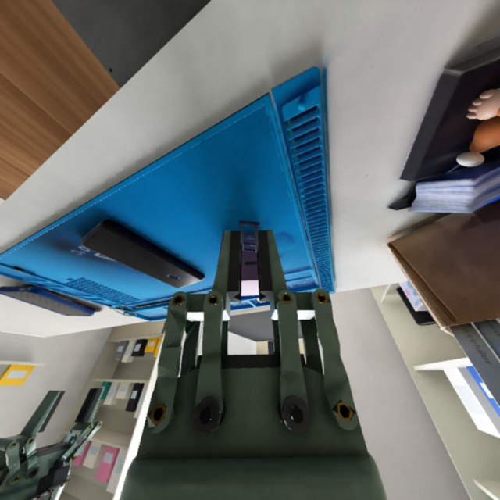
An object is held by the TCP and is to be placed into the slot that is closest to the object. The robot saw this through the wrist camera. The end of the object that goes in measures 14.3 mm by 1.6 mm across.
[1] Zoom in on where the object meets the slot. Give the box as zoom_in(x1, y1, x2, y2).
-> zoom_in(200, 180, 300, 280)
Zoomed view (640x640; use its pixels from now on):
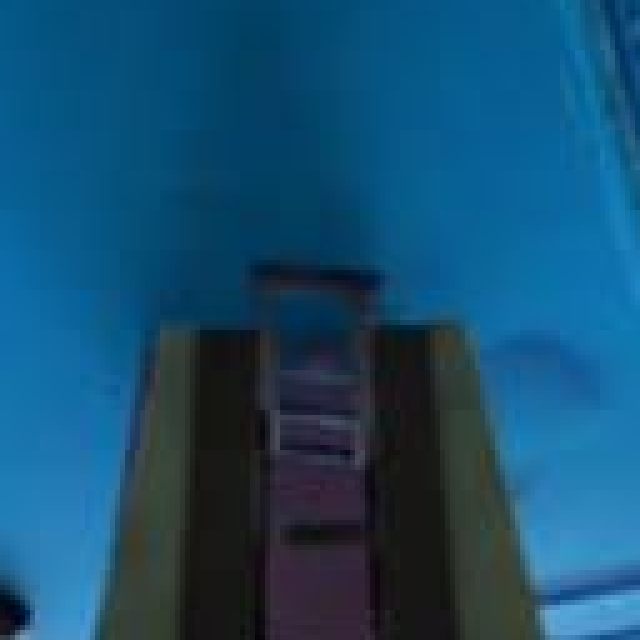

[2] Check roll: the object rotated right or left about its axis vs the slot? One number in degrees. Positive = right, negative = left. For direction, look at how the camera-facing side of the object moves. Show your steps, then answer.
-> Across its leading end, its midline runs from (272, 449) to (367, 459)
Matched to the slot, that would run from (272, 455) to (367, 453)
So it's rolled about 9° left
Final answer: -9

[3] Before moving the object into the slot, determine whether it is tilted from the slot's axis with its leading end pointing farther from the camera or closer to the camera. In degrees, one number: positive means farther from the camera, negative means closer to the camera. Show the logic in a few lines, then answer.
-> If it were straight, the object would be seen about 38° from end-on
It's seen about 34° from end-on
Its back end leans 38 - 34 = 4° closer to the camera, so its leading end points farther from the camera
Final answer: 4

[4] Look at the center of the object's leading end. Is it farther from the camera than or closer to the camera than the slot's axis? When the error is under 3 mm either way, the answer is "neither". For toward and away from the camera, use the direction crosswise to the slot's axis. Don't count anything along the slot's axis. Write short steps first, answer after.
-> Leading end at (319, 454), slot at (332, 533)
Gap along the axis ≈ 30.8 mm
Pushed straight in, it lands at (338, 567)
Its miss has a component of 34.4 px closer to the camera
Scale that way ≈ 4.95 px/mm
Offset = 34.4 / 4.95 = 6.9 mm
Final answer: Closer

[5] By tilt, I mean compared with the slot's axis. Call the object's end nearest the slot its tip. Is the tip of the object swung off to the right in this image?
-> No.

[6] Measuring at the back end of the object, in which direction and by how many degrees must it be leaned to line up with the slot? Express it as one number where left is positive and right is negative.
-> +3°
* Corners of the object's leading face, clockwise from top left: (273, 444), (368, 455), (366, 464), (271, 453)
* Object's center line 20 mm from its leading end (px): (313, 367)
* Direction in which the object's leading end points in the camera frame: [0.04, 0.56, 0.83]
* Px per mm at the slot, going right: 5.8
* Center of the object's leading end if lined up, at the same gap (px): (313, 418)
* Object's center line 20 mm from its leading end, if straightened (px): (304, 359)
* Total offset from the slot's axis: 6.9 mm
